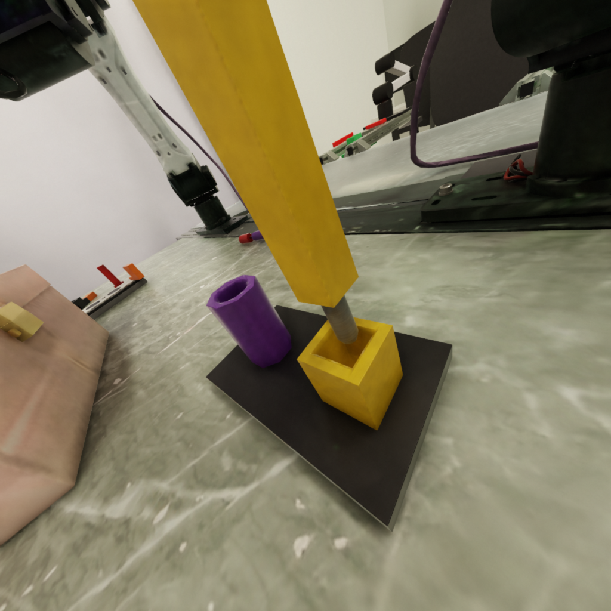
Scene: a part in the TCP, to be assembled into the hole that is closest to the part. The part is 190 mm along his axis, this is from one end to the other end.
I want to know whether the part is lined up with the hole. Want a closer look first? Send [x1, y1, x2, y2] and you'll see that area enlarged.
[300, 240, 430, 370]
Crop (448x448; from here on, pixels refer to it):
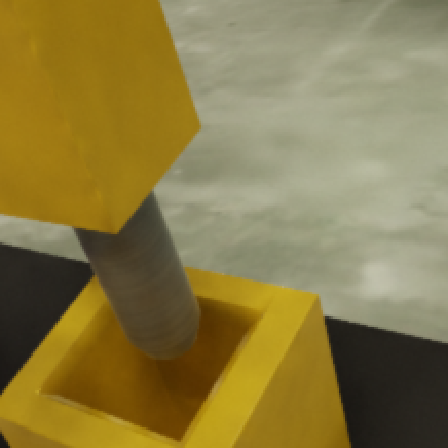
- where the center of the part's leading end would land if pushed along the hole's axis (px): x=173, y=347
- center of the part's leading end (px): x=169, y=339
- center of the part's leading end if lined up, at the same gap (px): x=145, y=345
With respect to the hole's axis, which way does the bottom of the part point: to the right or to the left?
right
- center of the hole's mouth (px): x=148, y=353
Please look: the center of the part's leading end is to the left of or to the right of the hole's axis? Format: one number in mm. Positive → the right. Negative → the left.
2.6
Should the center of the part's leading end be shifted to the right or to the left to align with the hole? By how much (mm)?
2.6 mm left
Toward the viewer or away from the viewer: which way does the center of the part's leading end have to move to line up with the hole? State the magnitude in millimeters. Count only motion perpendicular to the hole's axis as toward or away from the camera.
0.4 mm away
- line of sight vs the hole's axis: 44°
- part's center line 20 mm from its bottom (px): x=104, y=190
